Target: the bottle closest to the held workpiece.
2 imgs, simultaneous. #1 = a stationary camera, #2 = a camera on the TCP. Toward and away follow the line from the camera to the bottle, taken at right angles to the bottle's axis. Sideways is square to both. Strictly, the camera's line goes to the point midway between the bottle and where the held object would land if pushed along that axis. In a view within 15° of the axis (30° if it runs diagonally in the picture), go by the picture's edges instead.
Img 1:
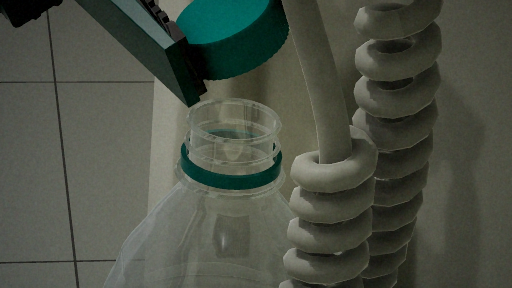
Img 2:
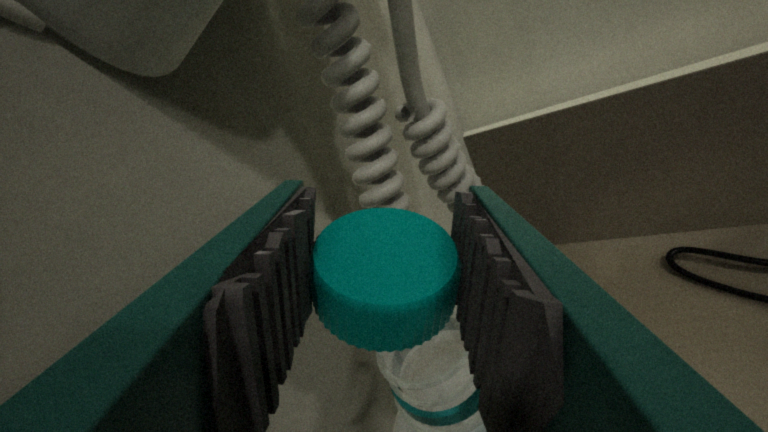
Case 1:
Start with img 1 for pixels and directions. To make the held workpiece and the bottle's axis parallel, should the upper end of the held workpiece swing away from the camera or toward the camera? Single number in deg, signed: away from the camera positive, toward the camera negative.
9
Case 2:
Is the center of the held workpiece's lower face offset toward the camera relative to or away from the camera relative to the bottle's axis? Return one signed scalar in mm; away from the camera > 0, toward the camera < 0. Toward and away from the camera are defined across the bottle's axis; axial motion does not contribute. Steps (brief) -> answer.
Img 1: lower end at (237, 45), bottle at (234, 118)
Img 2: lower end at (384, 288), bottle at (422, 336)
Let g be the gap along the axis, d the offset away from img 1's camera, and s the offset to the right in img 1
s ≈ -0.8 mm
In img 1 it looks 21.0 mm out along the axis: 0.89 g + 0.46 d = 21.0
In img 2 it looks 13.0 mm out along the axis: 0.68 g - 0.47 d + 0.56 s = 13.0
Solving: g = 22.0 mm, d = 3.2 mm
Answer: 3.2
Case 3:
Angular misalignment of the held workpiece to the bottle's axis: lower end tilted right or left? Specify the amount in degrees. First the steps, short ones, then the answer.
Lower end at (237, 45)
10 mm back along its center line: (224, 17)
If it were straight, that would be at (240, 13)
The difference has a component of 15.3 px left
At about 3.53 px/mm, that's 15.3 / 3.53 = 4.3 mm
Its upper end leans asin(4.3 / 10) = 25° that way, so its lower end points right
Answer: right, 25°
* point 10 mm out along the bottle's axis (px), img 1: (236, 87)
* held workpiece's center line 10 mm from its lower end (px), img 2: (385, 255)
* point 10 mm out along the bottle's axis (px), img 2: (407, 311)
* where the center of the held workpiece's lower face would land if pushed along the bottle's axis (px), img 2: (420, 347)
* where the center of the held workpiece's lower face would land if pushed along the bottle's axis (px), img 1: (232, 113)
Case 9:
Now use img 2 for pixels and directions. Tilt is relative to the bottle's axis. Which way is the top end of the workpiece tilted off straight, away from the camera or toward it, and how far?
Toward the camera, 15 degrees
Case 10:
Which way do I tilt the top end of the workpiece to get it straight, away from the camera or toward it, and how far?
Away from the camera, 15 degrees
